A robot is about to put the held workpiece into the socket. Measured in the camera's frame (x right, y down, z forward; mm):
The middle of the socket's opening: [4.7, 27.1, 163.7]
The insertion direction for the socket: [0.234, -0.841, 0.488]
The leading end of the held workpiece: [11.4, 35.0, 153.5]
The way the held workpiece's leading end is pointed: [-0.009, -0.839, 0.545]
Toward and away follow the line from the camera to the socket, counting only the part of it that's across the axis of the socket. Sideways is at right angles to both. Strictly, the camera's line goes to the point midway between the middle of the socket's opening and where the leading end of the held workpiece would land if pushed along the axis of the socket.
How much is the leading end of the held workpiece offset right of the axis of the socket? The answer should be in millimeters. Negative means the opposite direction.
9.2

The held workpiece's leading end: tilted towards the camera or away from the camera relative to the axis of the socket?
Away

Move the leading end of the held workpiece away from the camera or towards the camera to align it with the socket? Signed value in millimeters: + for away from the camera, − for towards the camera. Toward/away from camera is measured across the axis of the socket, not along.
5.2

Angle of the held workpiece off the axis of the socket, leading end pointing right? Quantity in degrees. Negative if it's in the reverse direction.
-14
